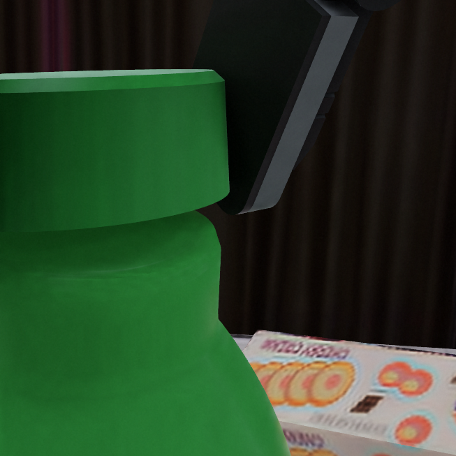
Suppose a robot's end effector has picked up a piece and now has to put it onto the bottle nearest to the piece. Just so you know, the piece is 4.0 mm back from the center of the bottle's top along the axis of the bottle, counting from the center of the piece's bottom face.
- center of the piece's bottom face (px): [86, 197]
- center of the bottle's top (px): [98, 231]
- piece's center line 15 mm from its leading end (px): [79, 91]
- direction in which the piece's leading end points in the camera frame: [0.02, 0.99, 0.13]
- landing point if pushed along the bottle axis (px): [86, 224]

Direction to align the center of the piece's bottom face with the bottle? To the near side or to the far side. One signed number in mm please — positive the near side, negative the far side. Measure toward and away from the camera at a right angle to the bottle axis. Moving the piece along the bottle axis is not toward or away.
2.8

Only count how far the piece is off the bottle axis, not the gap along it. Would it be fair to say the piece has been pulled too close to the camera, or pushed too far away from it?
pushed

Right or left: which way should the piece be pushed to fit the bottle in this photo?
It should be pushed to the right.

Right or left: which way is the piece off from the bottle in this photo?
It's off to the left.

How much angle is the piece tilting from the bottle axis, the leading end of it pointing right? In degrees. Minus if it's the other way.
4

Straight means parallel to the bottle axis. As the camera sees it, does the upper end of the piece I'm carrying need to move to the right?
Yes

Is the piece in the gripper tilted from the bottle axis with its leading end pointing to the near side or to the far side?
near side

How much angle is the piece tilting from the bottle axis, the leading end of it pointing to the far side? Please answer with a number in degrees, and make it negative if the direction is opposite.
-9
